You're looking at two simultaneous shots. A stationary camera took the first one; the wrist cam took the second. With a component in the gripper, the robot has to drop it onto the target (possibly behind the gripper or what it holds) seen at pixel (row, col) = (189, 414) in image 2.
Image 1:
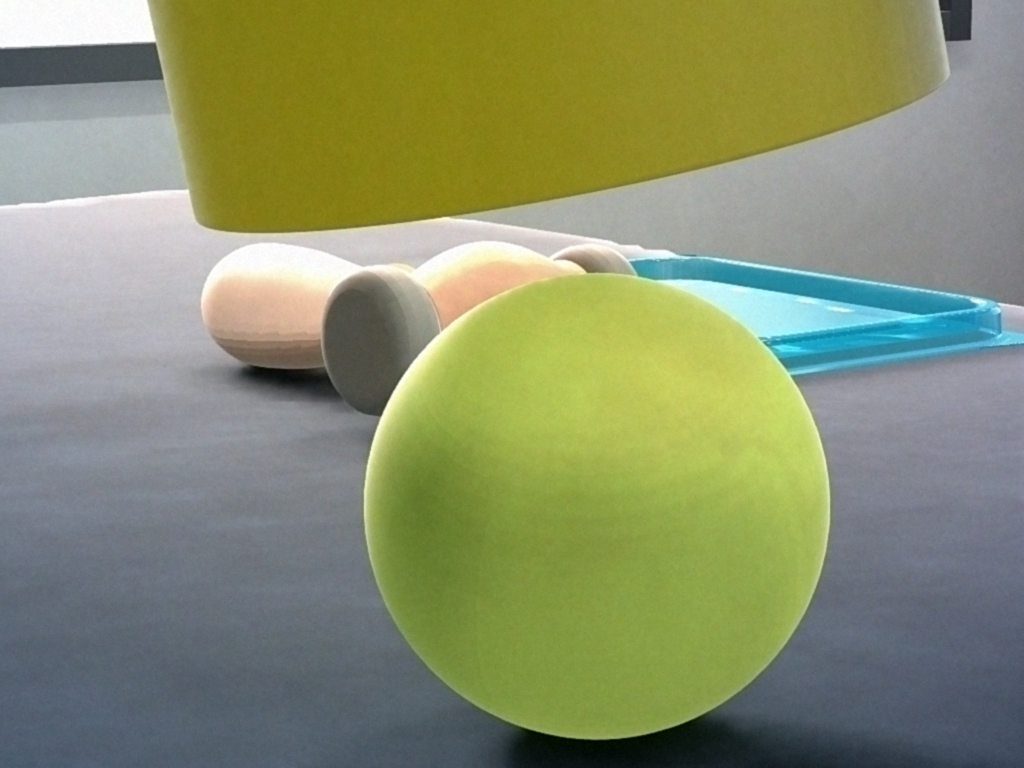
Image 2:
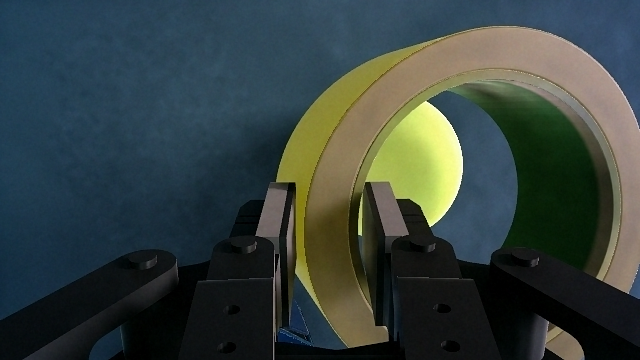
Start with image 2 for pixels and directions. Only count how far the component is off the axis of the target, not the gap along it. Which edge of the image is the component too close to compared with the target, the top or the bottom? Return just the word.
top
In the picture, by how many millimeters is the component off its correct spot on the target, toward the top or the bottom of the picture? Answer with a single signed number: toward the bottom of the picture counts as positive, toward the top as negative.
-4.6 mm
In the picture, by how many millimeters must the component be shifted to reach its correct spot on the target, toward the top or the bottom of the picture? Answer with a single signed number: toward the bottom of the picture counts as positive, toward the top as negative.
+4.6 mm
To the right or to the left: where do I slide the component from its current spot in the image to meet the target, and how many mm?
To the right, 5.2 mm
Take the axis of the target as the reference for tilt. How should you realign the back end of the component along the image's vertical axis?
Tilt it down
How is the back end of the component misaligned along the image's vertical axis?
Tilted up
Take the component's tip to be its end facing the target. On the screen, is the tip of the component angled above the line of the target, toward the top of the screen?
No
